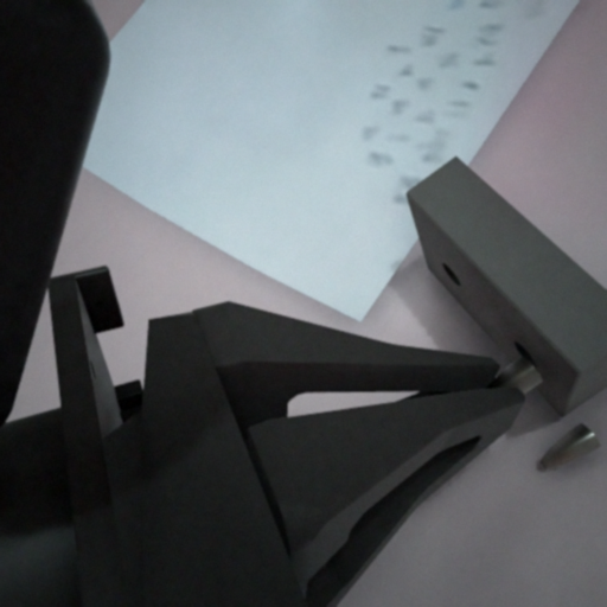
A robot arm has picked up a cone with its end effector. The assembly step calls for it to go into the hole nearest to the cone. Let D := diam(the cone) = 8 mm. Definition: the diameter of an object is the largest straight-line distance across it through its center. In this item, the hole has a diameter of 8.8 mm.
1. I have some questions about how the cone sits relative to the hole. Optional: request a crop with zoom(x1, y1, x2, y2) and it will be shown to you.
zoom(460, 310, 580, 430)
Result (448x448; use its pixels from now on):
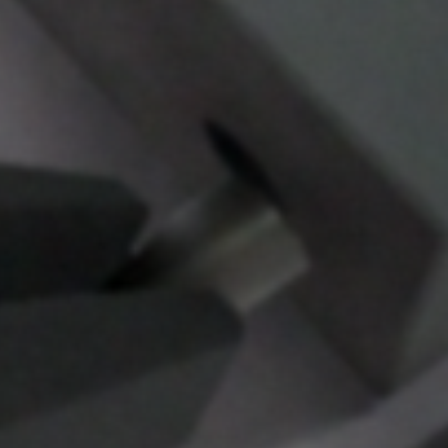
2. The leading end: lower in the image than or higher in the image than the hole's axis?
Lower
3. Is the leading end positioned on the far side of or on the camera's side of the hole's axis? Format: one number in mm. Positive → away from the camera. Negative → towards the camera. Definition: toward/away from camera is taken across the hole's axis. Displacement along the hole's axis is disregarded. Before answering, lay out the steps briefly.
Leading end at [272, 217], hole at [244, 167]
Gap along the axis ≈ 2.0 mm
Pushed straight in, it lands at [296, 201]
Its miss has a component of 17.8 px towards the camera
Scale that way ≈ 3.18 px/mm
Offset = 17.8 / 3.18 = 5.6 mm
Final answer: -5.6
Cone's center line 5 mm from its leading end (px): [212, 258]
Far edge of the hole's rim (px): [233, 175]
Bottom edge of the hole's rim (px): [285, 216]
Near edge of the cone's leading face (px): [281, 212]
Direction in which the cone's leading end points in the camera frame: [0.80, -0.59, -0.10]
